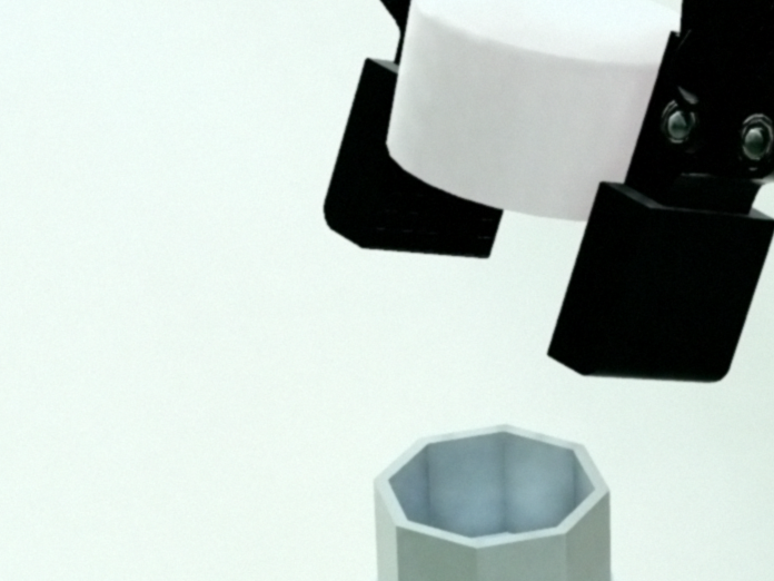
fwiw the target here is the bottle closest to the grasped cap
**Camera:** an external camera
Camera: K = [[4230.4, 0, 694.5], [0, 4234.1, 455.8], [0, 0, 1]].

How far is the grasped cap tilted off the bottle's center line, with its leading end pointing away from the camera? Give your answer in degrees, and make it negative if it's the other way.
-9.0
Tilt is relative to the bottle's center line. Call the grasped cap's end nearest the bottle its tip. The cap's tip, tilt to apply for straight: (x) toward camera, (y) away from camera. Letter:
y
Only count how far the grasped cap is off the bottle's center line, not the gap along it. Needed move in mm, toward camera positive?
-0.8 mm
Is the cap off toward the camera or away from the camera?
toward the camera
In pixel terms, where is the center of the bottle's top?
(491, 484)
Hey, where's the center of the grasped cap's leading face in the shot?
(535, 167)
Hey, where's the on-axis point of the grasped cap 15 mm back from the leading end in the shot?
(561, 24)
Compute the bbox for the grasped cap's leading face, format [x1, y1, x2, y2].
[386, 116, 683, 222]
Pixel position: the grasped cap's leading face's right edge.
(683, 192)
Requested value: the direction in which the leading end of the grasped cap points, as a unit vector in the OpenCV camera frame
[-0.18, 0.91, 0.36]
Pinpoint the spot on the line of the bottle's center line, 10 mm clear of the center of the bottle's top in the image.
(489, 401)
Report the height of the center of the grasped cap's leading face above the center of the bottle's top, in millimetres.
37.3 mm
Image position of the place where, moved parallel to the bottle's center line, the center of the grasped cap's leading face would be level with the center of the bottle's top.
(542, 487)
